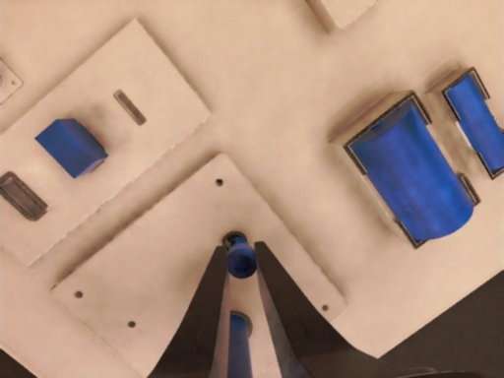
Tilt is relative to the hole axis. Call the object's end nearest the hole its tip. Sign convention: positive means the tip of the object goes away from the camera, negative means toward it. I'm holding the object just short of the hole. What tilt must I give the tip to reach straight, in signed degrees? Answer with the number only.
-8
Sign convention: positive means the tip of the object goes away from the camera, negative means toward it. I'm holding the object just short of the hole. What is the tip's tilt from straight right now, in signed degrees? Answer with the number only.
8
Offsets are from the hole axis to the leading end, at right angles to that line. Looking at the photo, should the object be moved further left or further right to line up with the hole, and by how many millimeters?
Further left, 2.3 mm
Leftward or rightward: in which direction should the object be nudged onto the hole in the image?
Leftward
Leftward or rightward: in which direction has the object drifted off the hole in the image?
Rightward
